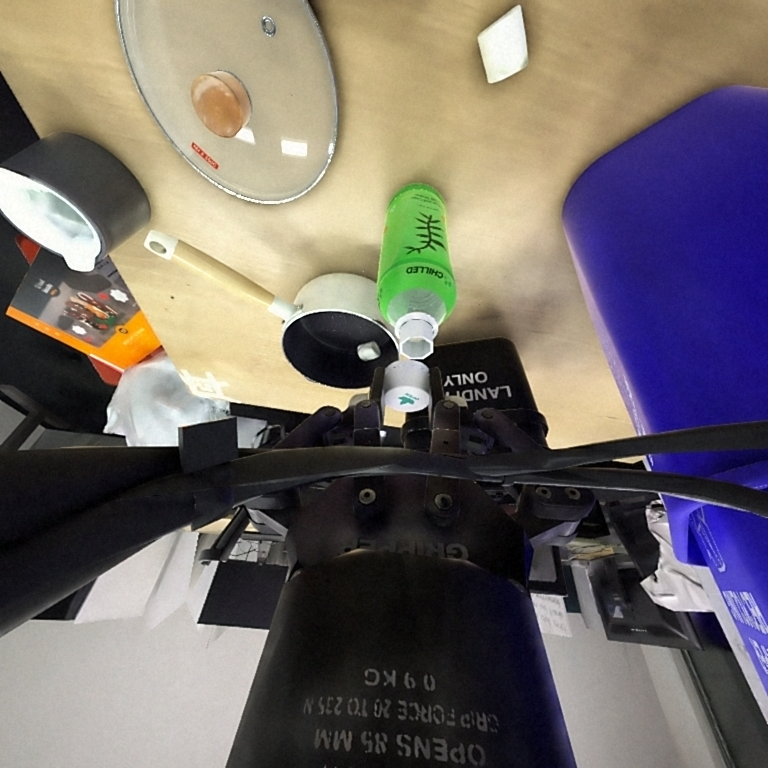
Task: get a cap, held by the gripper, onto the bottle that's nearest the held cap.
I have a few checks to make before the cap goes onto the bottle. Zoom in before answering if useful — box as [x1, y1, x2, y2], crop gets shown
[340, 310, 450, 420]
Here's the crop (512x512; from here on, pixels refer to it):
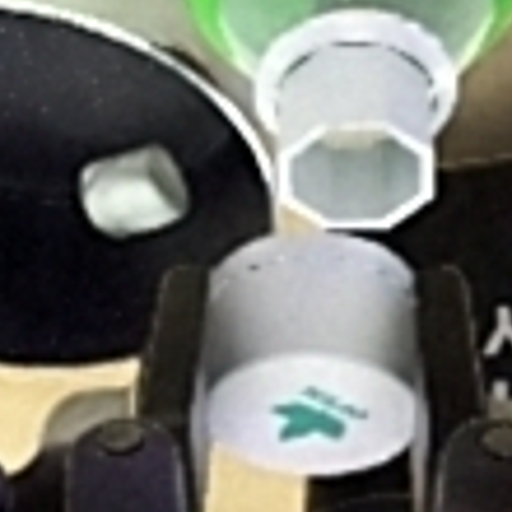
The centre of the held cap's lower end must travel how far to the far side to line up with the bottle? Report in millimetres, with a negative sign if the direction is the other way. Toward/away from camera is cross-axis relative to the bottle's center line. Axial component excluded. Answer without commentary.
2
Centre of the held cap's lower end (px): (312, 298)
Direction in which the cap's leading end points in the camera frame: [0.05, -0.81, 0.58]
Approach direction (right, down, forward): [0.06, -0.81, 0.59]
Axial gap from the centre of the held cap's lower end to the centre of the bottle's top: 25 mm
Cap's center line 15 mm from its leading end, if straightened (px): (311, 385)
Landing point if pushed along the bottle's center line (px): (315, 170)
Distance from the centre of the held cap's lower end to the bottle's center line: 6 mm
